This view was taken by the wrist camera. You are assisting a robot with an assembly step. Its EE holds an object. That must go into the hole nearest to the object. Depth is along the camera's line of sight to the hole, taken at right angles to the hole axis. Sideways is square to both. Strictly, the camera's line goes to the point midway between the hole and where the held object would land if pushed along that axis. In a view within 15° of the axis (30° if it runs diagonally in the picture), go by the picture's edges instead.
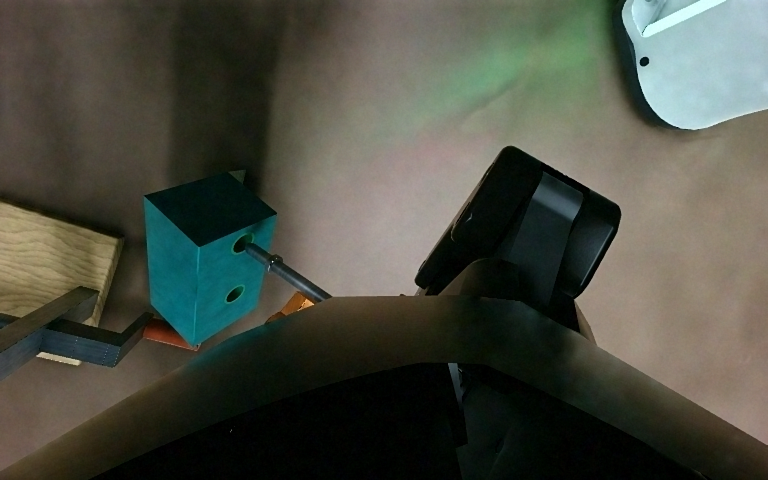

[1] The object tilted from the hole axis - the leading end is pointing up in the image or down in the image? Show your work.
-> Leading end at [247, 246]
50 mm back along its center line: [314, 292]
If it were straight, that would be at [311, 302]
The difference has a component of 9.9 px up in the image
At about 1.96 px/mm, that's 9.9 / 1.96 = 5.1 mm
Its rear end leans asin(5.1 / 50) = 6° that way, so its leading end points down in the image
Final answer: Down
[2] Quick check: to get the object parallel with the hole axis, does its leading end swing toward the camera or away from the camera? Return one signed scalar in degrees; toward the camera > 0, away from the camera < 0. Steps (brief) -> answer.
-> Leading end at [247, 246]
50 mm back along its center line: [314, 292]
If it were straight, that would be at [311, 302]
The difference has a component of 2.9 px toward the camera
At about 0.58 px/mm, that's 2.9 / 0.58 = 5.0 mm
Its rear end leans asin(5.0 / 50) = 6° that way, so its leading end points away from the camera
Final answer: 6
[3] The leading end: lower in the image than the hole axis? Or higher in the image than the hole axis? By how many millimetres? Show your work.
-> Leading end at [247, 246], hole at [243, 243]
Gap along the axis ≈ 5.6 mm
Pushed straight in, it lands at [241, 240]
Its miss has a component of 1.0 px up in the image
Scale that way ≈ 1.81 px/mm
Offset = 1.0 / 1.81 = 0.6 mm
Final answer: 0.6 mm higher
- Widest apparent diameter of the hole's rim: 23 px
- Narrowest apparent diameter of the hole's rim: 12 px
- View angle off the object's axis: 55°
